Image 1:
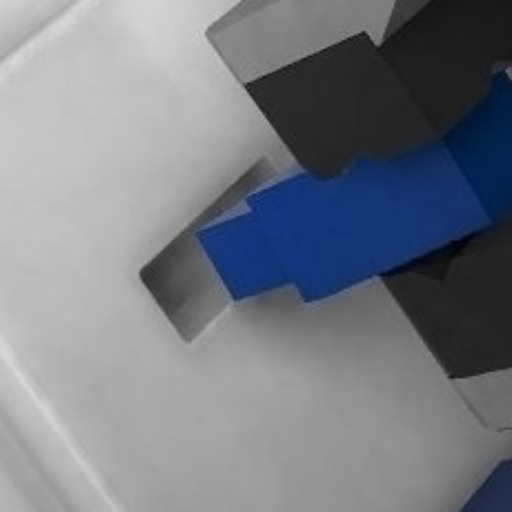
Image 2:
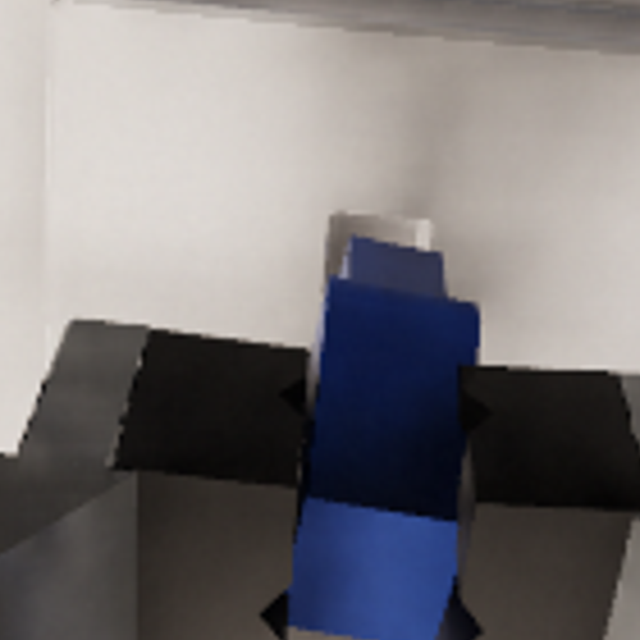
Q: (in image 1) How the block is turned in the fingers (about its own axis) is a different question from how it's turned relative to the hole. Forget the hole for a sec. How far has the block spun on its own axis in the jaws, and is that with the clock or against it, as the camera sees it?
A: 6 degrees with the clock

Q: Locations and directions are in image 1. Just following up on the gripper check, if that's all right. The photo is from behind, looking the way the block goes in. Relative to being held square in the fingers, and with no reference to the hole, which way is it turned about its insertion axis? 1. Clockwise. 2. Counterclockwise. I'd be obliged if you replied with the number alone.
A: 1

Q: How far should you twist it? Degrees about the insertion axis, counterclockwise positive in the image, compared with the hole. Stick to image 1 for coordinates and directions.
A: +7

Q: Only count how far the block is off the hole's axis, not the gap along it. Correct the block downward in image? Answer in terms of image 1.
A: Yes

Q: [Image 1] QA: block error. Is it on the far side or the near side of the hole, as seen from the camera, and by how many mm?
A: Far side, 1.4 mm

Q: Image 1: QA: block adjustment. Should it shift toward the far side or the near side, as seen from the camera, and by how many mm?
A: Near side, 1.4 mm
